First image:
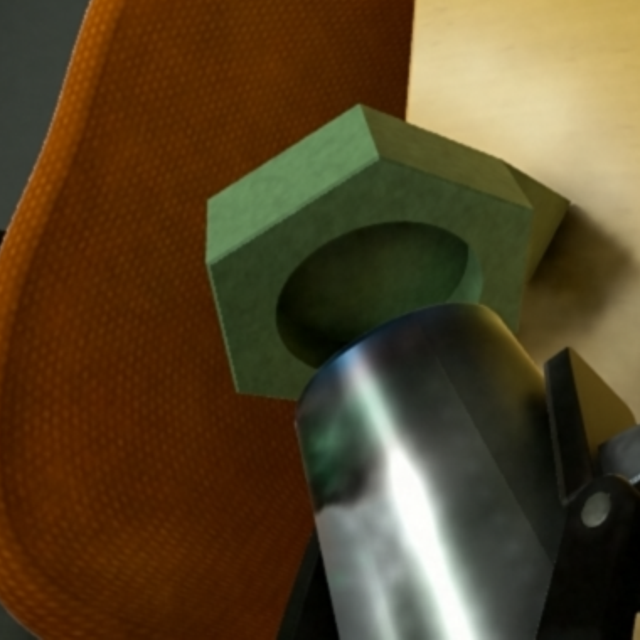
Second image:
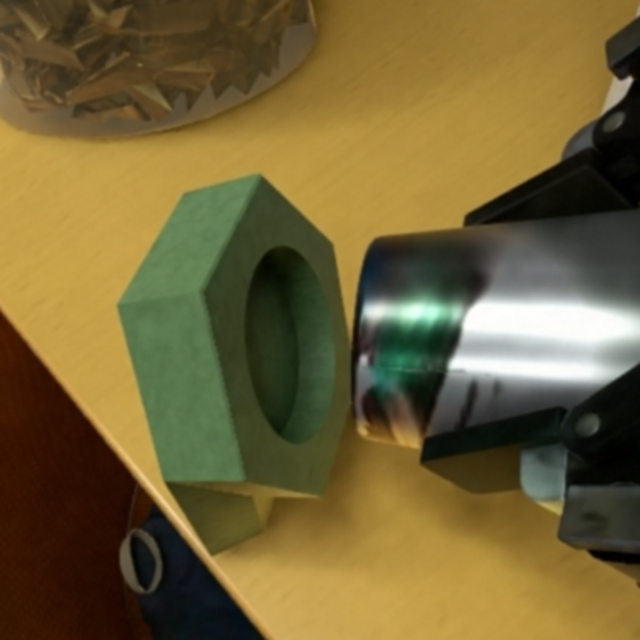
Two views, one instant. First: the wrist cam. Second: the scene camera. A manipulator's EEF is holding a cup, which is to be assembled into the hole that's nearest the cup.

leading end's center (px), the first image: (400, 368)
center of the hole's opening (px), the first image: (383, 304)
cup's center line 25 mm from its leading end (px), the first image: (446, 467)
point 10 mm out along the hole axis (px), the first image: (391, 332)
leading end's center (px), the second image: (365, 339)
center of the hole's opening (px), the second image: (295, 346)
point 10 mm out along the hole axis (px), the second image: (327, 342)
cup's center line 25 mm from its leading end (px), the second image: (462, 343)
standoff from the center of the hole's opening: 21.3 mm
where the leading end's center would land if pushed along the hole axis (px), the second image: (294, 347)
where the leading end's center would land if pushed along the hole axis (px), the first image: (382, 305)

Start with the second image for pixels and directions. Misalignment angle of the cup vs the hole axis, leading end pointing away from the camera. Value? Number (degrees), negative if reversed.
-13

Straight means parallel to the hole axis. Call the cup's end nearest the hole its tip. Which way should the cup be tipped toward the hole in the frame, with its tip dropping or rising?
dropping

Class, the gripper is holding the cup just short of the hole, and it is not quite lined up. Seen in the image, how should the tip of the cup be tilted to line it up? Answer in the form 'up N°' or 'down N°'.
down 9°

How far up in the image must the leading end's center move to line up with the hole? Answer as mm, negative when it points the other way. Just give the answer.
+0.3

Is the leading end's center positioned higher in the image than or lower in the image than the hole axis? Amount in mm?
0.3 mm lower

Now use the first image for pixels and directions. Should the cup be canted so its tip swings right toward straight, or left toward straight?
Right

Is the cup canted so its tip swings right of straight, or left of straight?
Left
